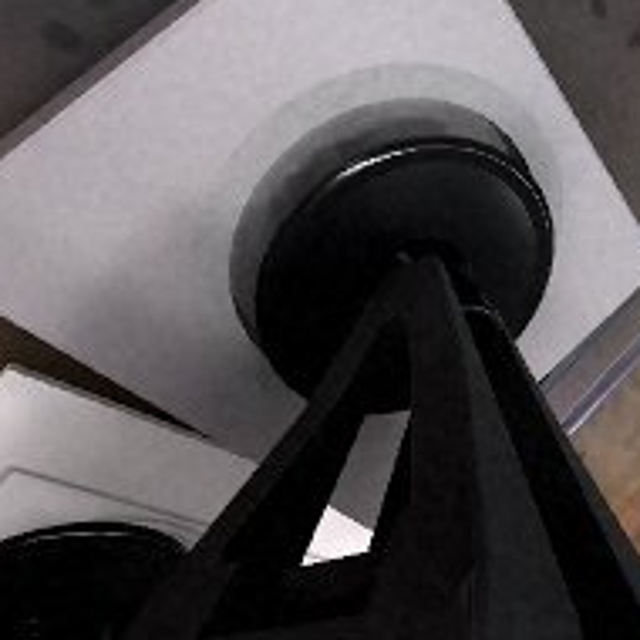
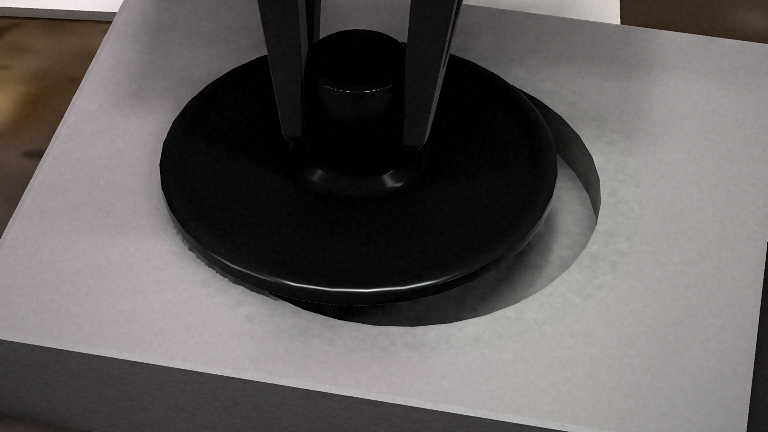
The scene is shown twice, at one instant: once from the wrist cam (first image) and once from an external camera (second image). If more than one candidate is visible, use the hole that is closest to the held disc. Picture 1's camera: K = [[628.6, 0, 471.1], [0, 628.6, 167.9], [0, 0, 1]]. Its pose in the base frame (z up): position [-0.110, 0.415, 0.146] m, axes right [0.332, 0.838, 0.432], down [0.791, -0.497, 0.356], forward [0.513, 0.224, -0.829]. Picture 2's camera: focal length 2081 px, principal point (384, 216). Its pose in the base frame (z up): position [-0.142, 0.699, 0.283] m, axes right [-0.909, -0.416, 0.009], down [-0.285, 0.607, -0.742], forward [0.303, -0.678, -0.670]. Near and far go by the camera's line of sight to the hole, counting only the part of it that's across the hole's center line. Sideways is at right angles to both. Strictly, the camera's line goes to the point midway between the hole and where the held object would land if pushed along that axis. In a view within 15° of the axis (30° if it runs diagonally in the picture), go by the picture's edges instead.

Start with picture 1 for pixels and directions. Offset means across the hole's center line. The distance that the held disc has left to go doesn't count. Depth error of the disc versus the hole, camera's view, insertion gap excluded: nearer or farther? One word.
farther
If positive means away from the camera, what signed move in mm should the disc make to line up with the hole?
-8.5 mm
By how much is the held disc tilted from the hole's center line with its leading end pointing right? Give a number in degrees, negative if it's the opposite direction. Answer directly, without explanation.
0
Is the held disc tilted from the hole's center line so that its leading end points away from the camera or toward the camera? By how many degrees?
toward, 1°
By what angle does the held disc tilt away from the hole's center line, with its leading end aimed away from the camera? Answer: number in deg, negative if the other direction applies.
-1
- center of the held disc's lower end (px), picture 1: (416, 279)
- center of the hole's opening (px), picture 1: (400, 253)
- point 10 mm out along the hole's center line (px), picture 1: (415, 274)
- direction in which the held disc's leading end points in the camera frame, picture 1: [-0.43, -0.37, 0.82]
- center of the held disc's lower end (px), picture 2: (358, 170)
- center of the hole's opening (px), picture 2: (400, 184)
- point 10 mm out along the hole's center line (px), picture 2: (400, 144)
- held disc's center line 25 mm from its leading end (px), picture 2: (357, 66)
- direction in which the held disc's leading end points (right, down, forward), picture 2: [0.00, 0.75, 0.66]
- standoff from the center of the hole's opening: 0.7 mm
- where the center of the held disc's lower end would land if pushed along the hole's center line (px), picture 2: (358, 173)
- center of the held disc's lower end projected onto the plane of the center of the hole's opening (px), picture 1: (414, 278)
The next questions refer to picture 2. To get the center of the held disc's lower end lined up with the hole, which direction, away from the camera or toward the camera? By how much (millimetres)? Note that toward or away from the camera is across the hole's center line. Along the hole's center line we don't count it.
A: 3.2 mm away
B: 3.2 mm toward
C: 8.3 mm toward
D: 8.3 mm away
B
